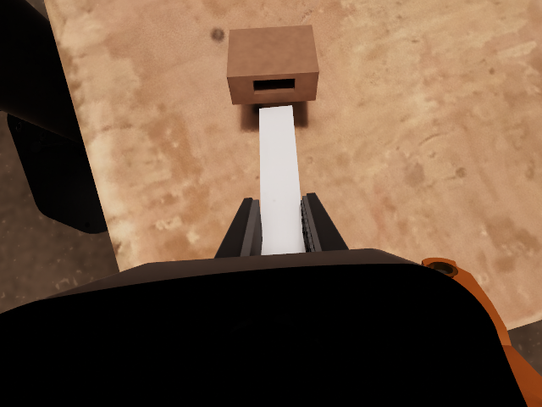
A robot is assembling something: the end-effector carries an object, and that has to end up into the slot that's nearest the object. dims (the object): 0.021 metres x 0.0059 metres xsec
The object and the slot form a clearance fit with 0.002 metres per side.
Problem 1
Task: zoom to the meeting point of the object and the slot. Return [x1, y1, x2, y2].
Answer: [180, 40, 360, 220]
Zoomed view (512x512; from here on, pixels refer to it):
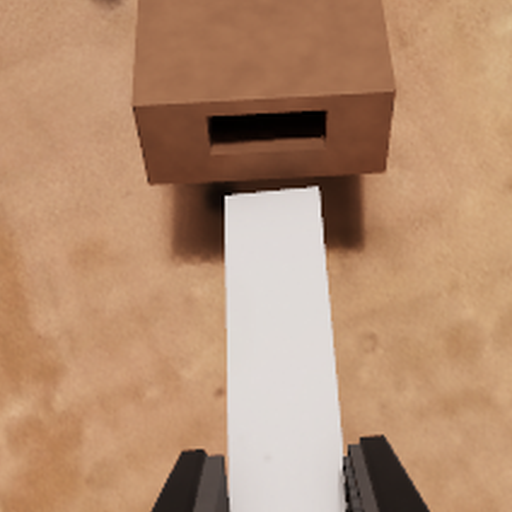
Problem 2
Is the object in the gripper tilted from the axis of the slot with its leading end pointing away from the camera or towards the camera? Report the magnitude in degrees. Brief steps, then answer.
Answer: Leading end at (272, 201)
50 mm back along its center line: (282, 385)
If it were straight, that would be at (282, 387)
The difference has a component of 2.6 px towards the camera
At about 2.78 px/mm, that's 2.6 / 2.78 = 0.9 mm
Its rear end leans asin(0.9 / 50) = 1° that way, so its leading end points away from the camera
Final answer: 1° away
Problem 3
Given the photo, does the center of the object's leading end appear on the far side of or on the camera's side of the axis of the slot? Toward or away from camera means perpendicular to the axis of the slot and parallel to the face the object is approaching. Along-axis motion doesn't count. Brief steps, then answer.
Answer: Leading end at (272, 201), slot at (267, 133)
Gap along the axis ≈ 4.5 mm
Pushed straight in, it lands at (271, 187)
Its miss has a component of 54.0 px away from the camera
Scale that way ≈ 3.6 px/mm
Offset = 54.0 / 3.6 = 15.0 mm
Final answer: Far side
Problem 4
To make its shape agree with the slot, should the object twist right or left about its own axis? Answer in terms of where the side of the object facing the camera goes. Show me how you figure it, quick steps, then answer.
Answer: Across its leading end, its midline runs from (226, 205) to (319, 196)
Matched to the slot, that would run from (226, 203) to (319, 198)
So it's rolled about 3° left
Final answer: Right
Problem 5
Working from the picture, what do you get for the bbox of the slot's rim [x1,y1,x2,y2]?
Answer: [206, 109, 327, 155]
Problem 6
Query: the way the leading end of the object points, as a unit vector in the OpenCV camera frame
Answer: [-0.03, -0.88, 0.48]
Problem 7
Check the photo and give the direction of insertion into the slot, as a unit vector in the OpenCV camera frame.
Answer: [-0.03, -0.89, 0.46]
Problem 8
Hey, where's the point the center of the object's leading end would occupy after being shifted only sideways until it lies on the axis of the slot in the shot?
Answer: (268, 147)
